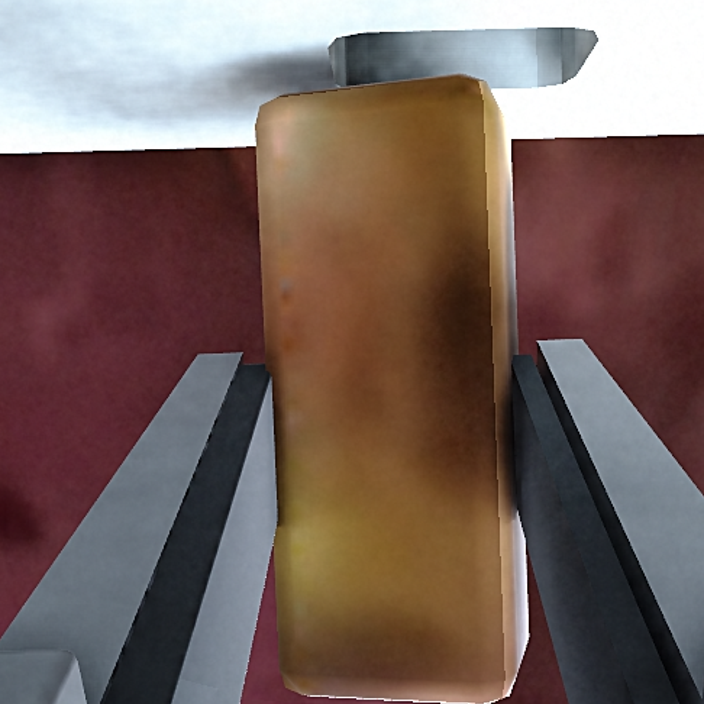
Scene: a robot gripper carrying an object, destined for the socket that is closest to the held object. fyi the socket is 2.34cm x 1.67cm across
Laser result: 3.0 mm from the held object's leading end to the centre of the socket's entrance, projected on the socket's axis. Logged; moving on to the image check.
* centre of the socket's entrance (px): [459, 63]
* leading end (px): [384, 97]
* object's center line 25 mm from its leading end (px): [395, 371]
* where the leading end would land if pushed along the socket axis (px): [383, 63]

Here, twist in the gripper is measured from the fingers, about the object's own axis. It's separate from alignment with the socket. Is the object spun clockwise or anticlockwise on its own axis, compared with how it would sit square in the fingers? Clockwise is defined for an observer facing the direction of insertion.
anticlockwise

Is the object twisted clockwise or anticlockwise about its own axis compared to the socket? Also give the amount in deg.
anticlockwise, 14 deg

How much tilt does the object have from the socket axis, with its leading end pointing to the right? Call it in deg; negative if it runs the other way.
-1

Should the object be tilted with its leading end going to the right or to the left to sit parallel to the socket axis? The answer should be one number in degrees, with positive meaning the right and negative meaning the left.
1

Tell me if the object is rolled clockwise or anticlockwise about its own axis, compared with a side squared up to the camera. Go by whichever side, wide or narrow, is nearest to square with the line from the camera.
anticlockwise
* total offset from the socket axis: 7 mm
